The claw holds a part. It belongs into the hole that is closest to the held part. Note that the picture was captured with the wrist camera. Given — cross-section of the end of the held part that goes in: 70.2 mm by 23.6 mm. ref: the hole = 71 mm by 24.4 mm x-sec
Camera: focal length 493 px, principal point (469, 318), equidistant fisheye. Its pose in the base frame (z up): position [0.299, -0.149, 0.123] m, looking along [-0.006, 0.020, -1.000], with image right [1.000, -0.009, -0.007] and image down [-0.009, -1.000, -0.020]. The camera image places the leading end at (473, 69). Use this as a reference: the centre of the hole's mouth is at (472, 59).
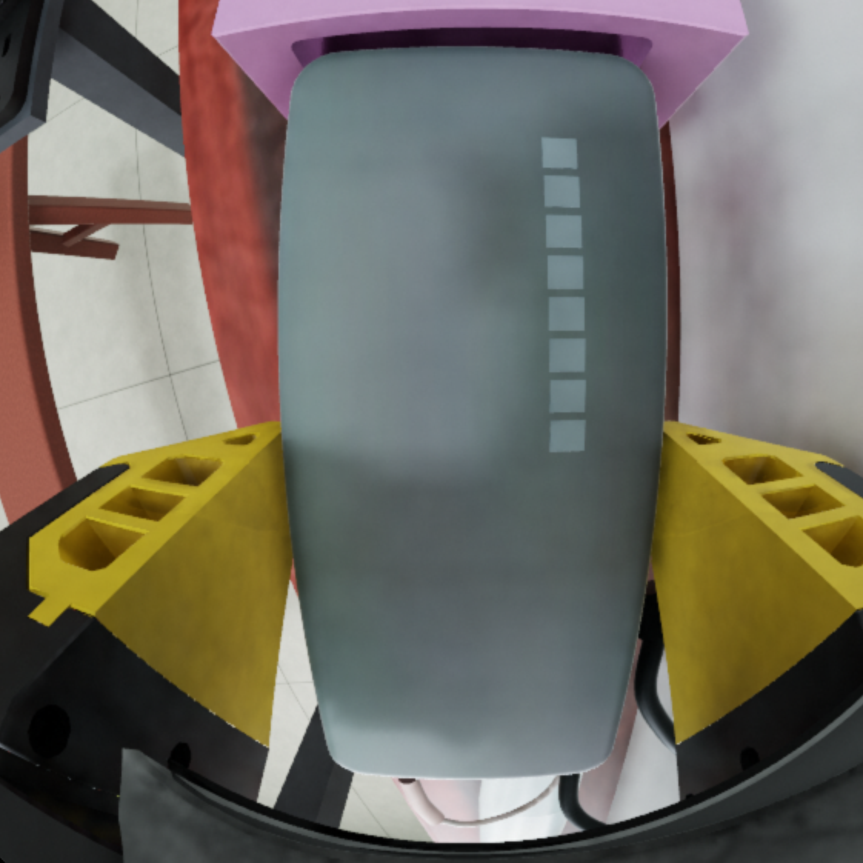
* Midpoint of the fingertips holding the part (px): (472, 447)

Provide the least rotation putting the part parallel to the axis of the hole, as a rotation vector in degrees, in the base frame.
[-2, 0, 1]
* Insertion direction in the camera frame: [-0.01, -1.00, 0.02]
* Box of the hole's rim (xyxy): [286, 38, 657, 94]

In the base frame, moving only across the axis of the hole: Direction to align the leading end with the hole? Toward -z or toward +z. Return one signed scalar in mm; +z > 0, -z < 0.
1.7
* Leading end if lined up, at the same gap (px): (472, 65)

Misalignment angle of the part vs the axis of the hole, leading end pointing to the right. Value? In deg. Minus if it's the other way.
1
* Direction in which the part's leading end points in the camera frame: [0.00, -1.00, -0.01]

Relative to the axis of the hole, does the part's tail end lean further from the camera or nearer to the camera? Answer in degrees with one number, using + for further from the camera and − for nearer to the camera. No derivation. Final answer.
2

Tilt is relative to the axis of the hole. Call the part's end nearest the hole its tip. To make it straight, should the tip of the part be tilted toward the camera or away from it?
The tip should be tilted 2° away from the camera.
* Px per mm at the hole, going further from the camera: 2.4

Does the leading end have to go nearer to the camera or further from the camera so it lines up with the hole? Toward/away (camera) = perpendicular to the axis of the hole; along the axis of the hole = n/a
Nearer

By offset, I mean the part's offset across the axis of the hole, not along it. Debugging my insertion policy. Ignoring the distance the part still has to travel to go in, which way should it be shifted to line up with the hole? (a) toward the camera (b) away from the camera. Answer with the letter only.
a
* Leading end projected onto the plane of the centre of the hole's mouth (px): (473, 63)
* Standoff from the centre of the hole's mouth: 1.4 mm
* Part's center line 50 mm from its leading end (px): (472, 310)
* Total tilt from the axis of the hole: 2°
